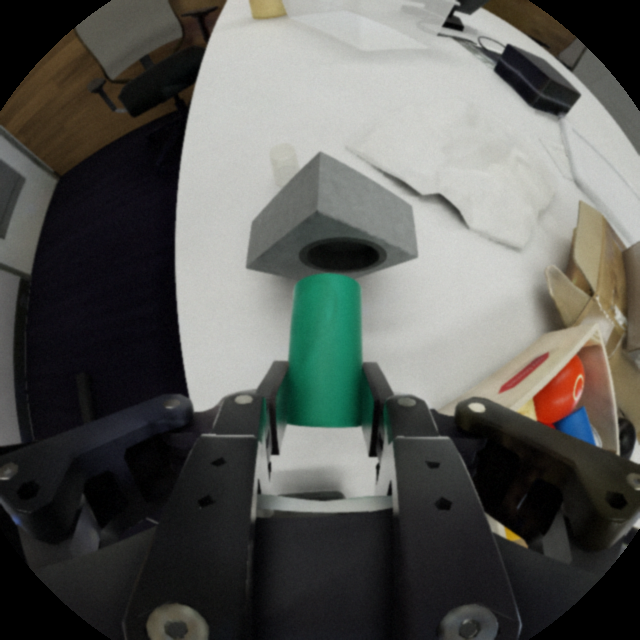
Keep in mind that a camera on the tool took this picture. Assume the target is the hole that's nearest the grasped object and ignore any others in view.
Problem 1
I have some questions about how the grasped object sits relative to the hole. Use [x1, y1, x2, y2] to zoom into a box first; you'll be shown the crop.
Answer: [190, 190, 480, 480]
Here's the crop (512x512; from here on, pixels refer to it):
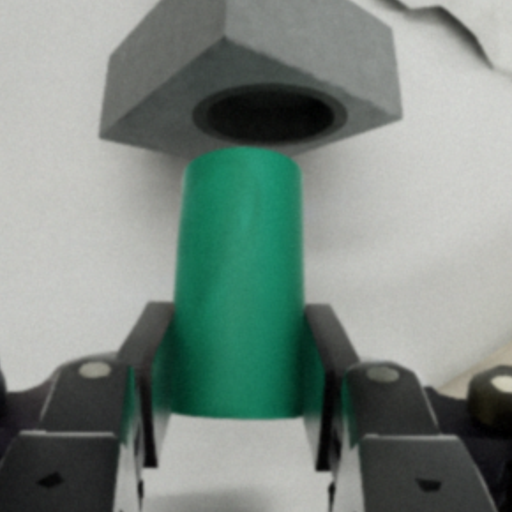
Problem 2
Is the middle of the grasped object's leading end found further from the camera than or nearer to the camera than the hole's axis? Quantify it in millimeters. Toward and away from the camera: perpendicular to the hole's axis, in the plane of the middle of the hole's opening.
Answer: Nearer, 5.9 mm
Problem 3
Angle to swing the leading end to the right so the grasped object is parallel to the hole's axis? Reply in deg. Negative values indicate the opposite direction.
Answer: 0.4
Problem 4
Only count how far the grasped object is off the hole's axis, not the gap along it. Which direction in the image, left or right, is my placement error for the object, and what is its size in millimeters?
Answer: Left, 6.9 mm
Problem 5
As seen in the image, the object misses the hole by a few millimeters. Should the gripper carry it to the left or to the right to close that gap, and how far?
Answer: To the right, 6.9 mm
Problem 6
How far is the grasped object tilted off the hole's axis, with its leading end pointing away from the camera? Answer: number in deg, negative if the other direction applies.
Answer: 10.4
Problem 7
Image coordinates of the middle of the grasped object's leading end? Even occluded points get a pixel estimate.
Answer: (243, 175)
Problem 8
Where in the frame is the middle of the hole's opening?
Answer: (269, 119)
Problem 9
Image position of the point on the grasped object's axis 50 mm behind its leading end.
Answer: (237, 372)
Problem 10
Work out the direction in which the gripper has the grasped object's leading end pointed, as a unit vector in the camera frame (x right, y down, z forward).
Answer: [0.03, -0.94, 0.35]
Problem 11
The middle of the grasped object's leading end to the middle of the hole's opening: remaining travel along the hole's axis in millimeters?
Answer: 18.5 mm
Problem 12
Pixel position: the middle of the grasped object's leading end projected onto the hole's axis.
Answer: (269, 181)
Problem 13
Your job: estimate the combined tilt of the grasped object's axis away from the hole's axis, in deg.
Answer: 10.4°
